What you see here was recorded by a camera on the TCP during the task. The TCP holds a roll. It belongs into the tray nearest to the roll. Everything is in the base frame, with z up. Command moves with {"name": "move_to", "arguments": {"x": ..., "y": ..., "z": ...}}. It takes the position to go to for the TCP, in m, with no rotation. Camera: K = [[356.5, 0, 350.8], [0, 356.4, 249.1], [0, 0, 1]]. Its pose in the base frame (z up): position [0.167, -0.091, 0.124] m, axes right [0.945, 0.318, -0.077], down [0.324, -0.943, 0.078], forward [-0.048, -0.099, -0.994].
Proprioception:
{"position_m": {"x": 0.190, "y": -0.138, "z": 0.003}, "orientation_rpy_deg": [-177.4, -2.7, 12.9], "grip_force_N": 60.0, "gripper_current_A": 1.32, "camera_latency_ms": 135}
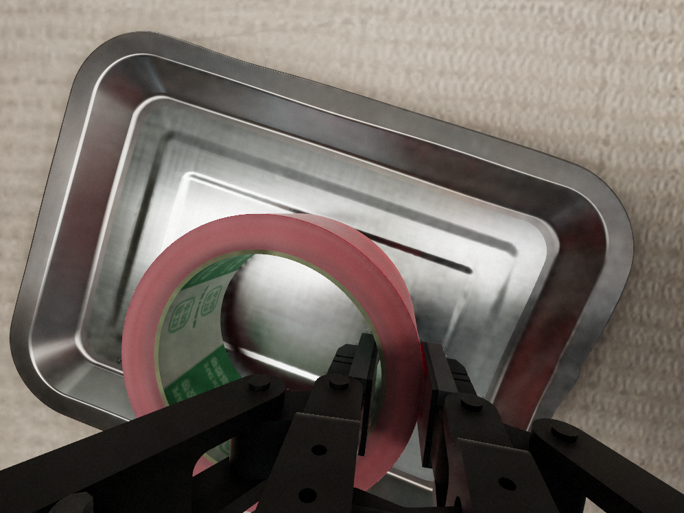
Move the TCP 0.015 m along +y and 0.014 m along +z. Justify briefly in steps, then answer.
Now at {"x": 0.190, "y": -0.138, "z": 0.003}
Move by {"x": 0.000, "y": 0.015, "z": 0.014}
x: 0.190 + 0.000 = 0.190
y: -0.138 + 0.015 = -0.123
z: 0.003 + 0.014 = 0.017
=> {"name": "move_to", "arguments": {"x": 0.190, "y": -0.123, "z": 0.017}}
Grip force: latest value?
60.0 N
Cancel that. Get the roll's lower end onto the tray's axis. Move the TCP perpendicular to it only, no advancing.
{"name": "move_to", "arguments": {"x": 0.183, "y": -0.128, "z": 0.003}}
